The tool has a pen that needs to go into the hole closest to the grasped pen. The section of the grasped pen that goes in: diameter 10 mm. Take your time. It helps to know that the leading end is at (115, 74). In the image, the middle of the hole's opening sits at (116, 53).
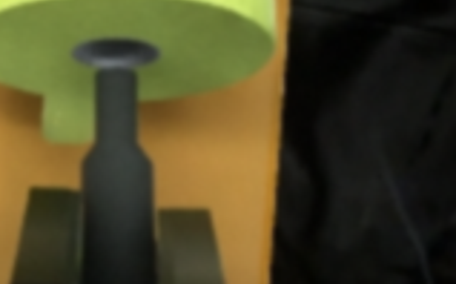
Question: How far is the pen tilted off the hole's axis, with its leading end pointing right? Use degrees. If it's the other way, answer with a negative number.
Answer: 0
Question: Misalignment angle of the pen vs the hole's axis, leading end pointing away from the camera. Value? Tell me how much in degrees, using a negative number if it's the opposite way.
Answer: 1
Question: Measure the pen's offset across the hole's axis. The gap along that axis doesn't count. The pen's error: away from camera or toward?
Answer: Away from the camera.
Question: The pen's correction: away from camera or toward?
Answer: Toward the camera.
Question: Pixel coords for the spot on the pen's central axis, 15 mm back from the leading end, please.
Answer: (116, 180)
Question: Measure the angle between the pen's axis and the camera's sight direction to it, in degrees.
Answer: 70
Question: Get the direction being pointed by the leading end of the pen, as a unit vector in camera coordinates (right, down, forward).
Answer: [0.02, -0.90, 0.44]
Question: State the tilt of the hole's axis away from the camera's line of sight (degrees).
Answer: 70
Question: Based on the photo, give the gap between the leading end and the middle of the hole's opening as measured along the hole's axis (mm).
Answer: 2
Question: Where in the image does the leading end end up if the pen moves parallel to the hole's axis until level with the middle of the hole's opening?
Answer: (115, 58)
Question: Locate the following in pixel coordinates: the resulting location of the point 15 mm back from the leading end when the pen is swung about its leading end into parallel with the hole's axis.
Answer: (116, 180)
